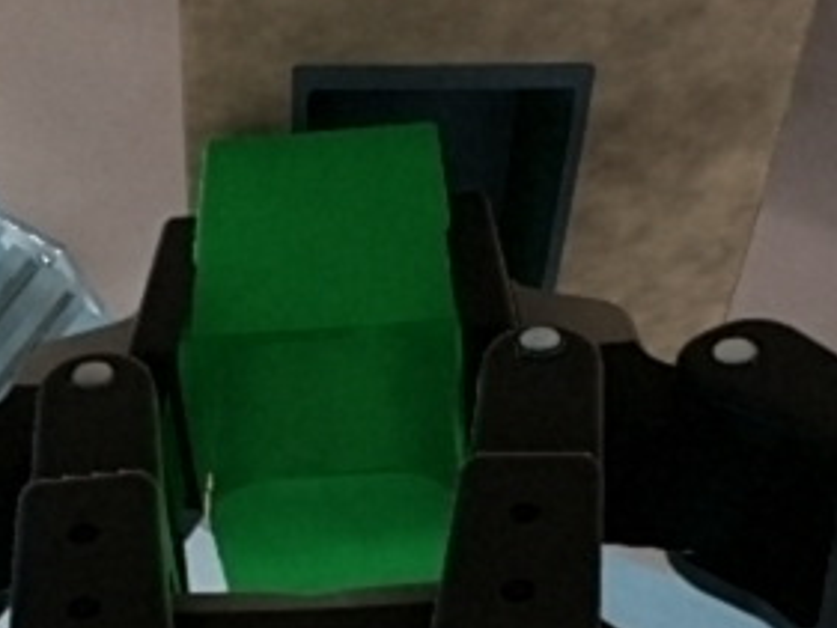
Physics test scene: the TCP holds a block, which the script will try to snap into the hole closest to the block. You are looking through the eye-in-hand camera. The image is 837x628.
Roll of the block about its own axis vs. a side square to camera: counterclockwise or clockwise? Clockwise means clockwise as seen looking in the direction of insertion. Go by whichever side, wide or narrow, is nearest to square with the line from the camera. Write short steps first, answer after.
Across its leading end, its midline runs from (233, 301) to (443, 285)
Square to the camera, that would run from (233, 297) to (443, 289)
So it's rolled about 3° counterclockwise
=> Counterclockwise
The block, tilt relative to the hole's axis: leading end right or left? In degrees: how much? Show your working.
Leading end at (338, 294)
50 mm back along its center line: (348, 574)
If it were straight, that would be at (353, 577)
The difference has a component of 4.9 px left
At about 8.28 px/mm, that's 4.9 / 8.28 = 0.6 mm
Its back end leans asin(0.6 / 50) = 1° that way, so its leading end points right
=> Right, 1 deg
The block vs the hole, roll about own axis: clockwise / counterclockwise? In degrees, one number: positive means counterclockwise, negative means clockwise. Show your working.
Across its leading end, its midline runs from (233, 301) to (443, 285)
Matched to the hole, that would run from (232, 292) to (443, 293)
So it's rolled about 6° counterclockwise
=> 6
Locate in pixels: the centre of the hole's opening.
(426, 270)
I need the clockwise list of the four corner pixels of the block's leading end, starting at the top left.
(203, 138), (435, 119), (448, 417), (258, 431)
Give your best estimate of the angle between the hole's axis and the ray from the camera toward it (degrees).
45 deg
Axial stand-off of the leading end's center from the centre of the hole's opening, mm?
1.7 mm
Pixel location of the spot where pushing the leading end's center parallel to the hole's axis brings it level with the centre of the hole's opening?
(337, 286)
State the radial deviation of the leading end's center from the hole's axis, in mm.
13.4 mm
